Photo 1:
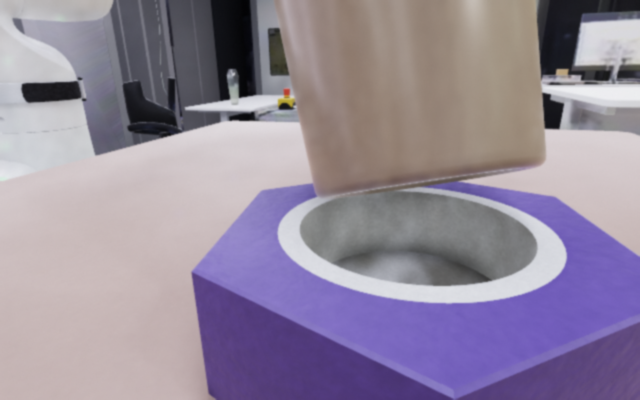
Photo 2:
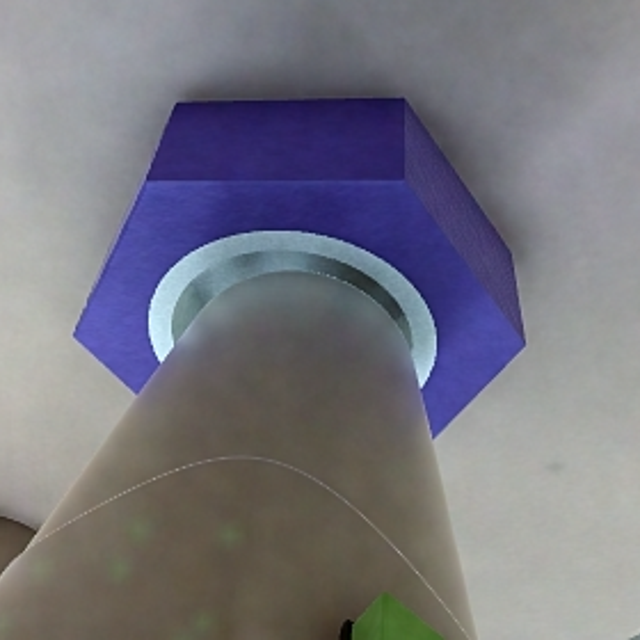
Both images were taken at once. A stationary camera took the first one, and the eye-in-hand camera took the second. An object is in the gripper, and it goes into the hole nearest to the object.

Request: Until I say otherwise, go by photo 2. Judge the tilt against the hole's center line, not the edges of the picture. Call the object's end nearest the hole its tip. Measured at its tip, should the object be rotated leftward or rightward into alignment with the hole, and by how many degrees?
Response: Leftward, 3°
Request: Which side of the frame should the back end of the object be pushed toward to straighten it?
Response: Right
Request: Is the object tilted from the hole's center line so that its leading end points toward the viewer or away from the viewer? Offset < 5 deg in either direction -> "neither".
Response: Away
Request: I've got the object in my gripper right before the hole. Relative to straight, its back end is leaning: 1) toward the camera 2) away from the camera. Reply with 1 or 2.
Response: 1
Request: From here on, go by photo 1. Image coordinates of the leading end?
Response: (423, 184)
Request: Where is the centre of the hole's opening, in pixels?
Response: (411, 225)
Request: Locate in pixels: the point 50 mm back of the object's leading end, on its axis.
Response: (399, 26)
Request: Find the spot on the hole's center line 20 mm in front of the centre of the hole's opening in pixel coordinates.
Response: (415, 164)
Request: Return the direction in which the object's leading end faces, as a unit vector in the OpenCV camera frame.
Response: [0.14, 0.99, -0.02]
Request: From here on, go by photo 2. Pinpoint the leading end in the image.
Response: (296, 379)
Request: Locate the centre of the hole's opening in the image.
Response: (290, 342)
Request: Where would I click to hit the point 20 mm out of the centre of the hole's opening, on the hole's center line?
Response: (283, 395)
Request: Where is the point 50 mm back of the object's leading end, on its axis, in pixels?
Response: (274, 482)
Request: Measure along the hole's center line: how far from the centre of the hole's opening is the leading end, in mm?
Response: 13.4 mm
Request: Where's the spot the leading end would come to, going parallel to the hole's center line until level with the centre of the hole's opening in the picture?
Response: (300, 343)
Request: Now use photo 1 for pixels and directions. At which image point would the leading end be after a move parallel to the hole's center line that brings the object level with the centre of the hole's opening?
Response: (420, 224)
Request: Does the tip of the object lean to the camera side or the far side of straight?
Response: It leans to the camera side, by 18°.
